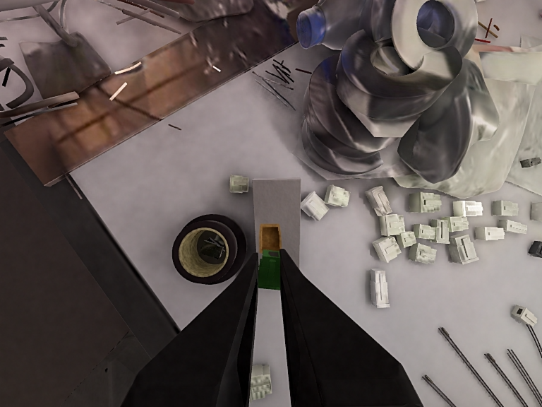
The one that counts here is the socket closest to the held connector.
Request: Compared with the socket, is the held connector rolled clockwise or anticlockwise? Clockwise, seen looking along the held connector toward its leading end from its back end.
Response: clockwise
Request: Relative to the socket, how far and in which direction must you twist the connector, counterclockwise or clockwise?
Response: Twist it 9.0° counterclockwise.
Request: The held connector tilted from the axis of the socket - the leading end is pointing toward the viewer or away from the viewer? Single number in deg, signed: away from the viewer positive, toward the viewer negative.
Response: -0.3
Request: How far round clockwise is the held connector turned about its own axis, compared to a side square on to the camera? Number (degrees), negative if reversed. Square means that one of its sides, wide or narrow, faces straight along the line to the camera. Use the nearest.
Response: 8.2
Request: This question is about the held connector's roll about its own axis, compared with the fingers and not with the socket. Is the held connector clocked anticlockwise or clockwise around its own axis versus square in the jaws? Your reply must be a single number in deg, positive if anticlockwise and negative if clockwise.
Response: -7.8
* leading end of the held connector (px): (270, 264)
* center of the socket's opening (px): (270, 238)
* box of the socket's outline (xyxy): [261, 226, 279, 251]
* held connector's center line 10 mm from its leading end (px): (270, 275)
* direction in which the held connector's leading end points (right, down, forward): [-0.01, -0.28, 0.96]
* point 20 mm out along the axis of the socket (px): (267, 251)
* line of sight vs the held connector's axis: 34.8°
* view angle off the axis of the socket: 26.6°
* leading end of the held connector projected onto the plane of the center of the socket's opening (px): (274, 238)
